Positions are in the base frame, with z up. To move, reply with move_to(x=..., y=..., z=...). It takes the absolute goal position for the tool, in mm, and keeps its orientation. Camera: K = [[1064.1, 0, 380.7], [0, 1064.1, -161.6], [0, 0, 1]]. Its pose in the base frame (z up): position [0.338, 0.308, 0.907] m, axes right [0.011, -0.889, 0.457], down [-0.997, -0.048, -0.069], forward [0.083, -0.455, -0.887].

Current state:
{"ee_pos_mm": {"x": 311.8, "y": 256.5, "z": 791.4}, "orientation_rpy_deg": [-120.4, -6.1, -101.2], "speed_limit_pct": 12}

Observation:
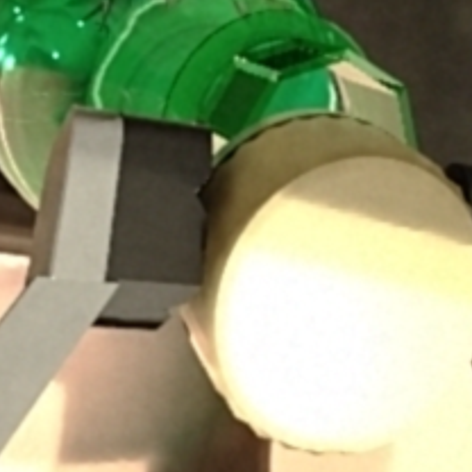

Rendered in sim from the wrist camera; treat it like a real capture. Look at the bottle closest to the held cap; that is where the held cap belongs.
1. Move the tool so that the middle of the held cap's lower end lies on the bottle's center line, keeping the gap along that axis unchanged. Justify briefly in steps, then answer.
Now at {"x": 311.8, "y": 256.5, "z": 791.4}
Move by {"x": 8.2, "y": -6.3, "z": 0.0}
x: 311.8 + 8.2 = 320.0
y: 256.5 - 6.3 = 250.2
z: 791.4 + 0.0 = 791.4
So: move_to(x=320.0, y=250.2, z=791.4)
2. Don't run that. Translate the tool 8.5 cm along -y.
move_to(x=311.8, y=171.5, z=791.4)
